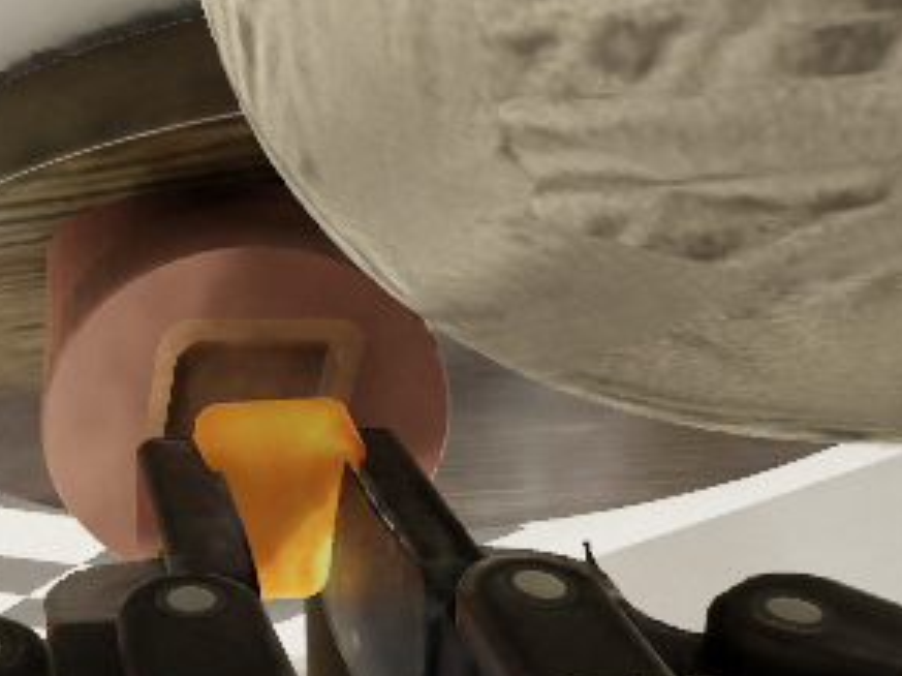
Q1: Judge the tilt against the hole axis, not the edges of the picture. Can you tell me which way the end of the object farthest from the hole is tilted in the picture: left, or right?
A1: Right

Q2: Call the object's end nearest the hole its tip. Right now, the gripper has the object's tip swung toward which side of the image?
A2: Left

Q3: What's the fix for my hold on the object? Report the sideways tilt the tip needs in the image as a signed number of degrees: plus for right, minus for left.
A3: 4°

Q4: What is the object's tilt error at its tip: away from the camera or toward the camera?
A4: The tip is off by 5° toward the camera.

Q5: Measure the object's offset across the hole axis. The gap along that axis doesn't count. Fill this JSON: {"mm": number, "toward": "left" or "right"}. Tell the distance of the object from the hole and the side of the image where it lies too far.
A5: {"mm": 0.6, "toward": "right"}

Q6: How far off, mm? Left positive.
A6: -0.6 mm

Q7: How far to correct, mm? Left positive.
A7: 0.6 mm
